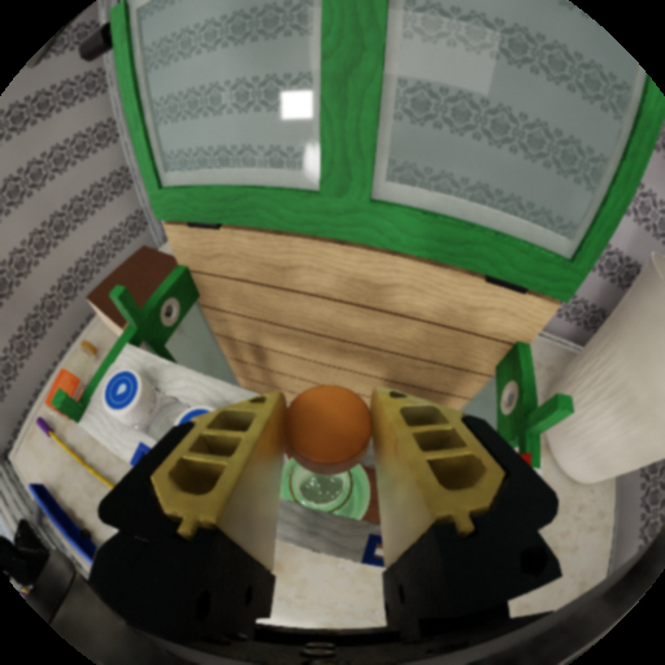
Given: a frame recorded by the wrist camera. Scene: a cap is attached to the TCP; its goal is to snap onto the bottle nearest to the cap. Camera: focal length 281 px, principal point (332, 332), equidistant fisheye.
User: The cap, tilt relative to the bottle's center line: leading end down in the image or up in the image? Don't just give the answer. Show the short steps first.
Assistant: Leading end at (328, 435)
10 mm back along its center line: (328, 424)
If it were straight, that would be at (328, 427)
The difference has a component of 3.4 px up in the image
At about 2.83 px/mm, that's 3.4 / 2.83 = 1.2 mm
Its rear end leans asin(1.2 / 10) = 7° that way, so its leading end points down in the image
So: Down
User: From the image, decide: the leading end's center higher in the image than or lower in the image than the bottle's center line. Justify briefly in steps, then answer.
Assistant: Leading end at (328, 435), bottle at (320, 480)
Gap along the axis ≈ 25.8 mm
Pushed straight on, it lands at (327, 451)
Its miss has a component of 28.2 px up in the image
Scale that way ≈ 2.17 px/mm
Offset = 28.2 / 2.17 = 13.0 mm
So: Higher
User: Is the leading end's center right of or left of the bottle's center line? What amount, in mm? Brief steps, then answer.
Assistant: Leading end at (328, 435), bottle at (320, 480)
Gap along the axis ≈ 25.8 mm
Pushed straight on, it lands at (327, 451)
Its miss has a component of 7.1 px right
Scale that way ≈ 2.29 px/mm
Offset = 7.1 / 2.29 = 3.1 mm
So: Right, 3.1 mm
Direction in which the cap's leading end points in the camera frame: [0.00, 0.70, 0.71]
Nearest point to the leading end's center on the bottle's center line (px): (319, 470)
